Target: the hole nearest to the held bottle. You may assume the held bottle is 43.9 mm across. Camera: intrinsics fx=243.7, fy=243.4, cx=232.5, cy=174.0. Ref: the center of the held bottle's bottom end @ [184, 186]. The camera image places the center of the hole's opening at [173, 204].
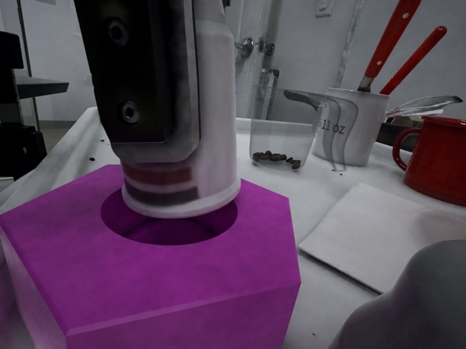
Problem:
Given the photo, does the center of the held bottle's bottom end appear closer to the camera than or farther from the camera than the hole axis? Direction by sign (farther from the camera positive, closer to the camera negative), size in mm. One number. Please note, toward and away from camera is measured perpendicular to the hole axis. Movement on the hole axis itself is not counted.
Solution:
4.5
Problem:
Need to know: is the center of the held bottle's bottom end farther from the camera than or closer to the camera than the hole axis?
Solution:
farther
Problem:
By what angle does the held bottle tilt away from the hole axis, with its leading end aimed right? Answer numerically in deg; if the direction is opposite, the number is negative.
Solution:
8
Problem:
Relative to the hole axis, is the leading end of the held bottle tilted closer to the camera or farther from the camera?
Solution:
farther
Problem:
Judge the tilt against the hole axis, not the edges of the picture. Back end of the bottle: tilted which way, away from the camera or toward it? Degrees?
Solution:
Toward the camera, 3°
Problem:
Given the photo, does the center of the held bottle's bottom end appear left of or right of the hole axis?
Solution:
right
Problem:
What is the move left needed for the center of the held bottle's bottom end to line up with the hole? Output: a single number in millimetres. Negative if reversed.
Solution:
3.5
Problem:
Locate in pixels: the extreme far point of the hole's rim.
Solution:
[176, 179]
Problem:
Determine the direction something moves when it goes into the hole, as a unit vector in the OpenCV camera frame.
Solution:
[-0.13, 0.93, 0.35]
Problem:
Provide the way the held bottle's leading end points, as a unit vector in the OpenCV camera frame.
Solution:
[0.01, 0.91, 0.42]
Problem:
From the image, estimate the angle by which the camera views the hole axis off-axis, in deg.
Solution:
61°
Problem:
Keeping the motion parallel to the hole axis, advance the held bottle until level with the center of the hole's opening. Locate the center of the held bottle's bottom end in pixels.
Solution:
[183, 199]
